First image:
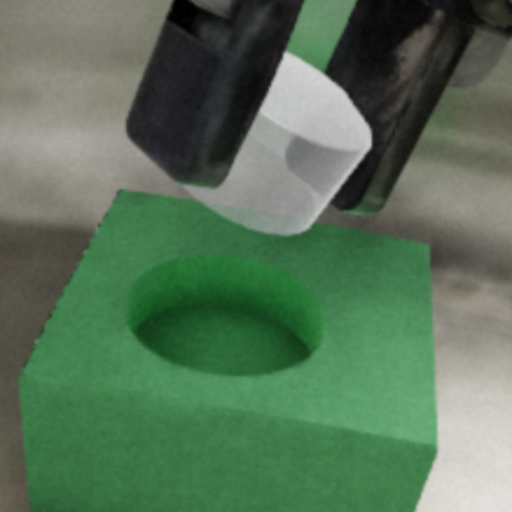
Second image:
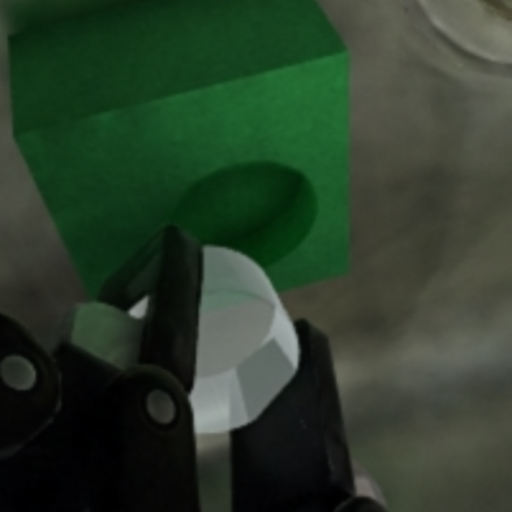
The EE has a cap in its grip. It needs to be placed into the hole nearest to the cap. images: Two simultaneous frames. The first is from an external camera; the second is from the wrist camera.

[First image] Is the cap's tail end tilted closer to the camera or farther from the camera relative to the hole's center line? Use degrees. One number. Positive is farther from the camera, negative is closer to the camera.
-3

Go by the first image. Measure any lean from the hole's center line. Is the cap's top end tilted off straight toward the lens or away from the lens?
Toward the lens, 3 degrees.

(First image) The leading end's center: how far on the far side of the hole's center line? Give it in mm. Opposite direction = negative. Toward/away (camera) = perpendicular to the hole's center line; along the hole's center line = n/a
13
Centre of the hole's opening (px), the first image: (226, 310)
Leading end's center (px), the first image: (238, 173)
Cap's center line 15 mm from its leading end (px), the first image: (285, 103)
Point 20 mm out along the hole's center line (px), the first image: (241, 204)
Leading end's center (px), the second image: (201, 314)
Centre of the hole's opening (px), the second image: (242, 223)
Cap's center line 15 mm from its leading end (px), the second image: (214, 357)
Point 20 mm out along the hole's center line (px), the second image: (267, 295)
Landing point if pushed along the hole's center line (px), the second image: (183, 246)
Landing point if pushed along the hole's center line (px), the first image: (225, 266)

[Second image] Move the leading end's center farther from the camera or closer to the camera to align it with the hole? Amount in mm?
Closer, 1 mm
